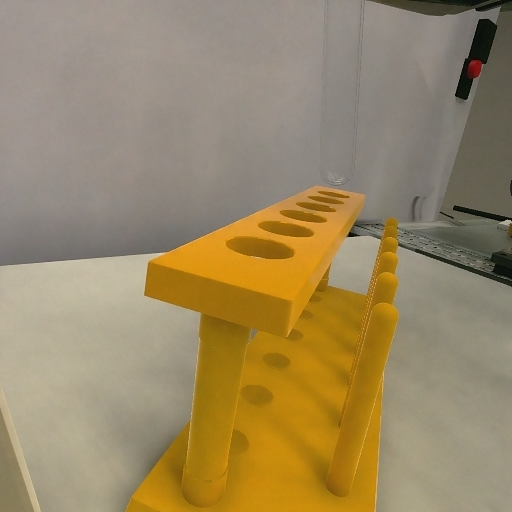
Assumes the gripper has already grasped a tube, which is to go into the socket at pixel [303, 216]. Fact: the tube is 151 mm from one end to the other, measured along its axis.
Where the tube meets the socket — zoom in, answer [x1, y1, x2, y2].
[230, 50, 500, 320]
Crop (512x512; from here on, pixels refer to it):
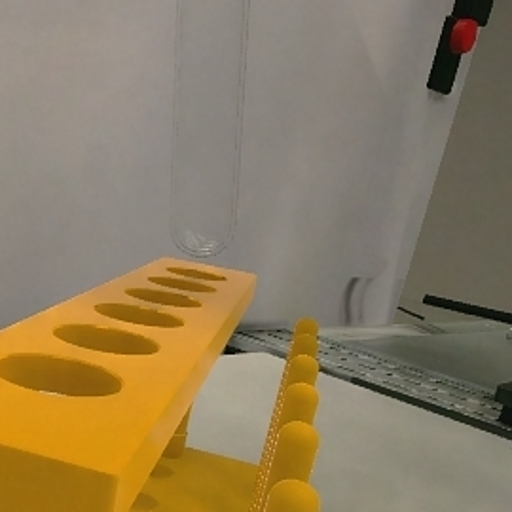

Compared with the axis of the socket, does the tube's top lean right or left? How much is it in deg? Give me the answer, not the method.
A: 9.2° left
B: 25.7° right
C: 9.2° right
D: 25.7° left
A

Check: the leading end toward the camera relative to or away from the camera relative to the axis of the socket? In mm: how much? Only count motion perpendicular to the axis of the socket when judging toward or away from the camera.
Hard to tell from this view: probably between 12.0 mm toward and 2.0 mm toward. I'd look again from closer, or from another side.
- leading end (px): [201, 257]
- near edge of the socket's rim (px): [136, 323]
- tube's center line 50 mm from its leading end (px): [212, 18]
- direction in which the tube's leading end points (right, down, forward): [0.02, 0.95, 0.32]
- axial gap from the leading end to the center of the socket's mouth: 16.7 mm
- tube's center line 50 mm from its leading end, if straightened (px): [250, 21]
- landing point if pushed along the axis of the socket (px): [186, 327]
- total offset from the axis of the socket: 12.4 mm
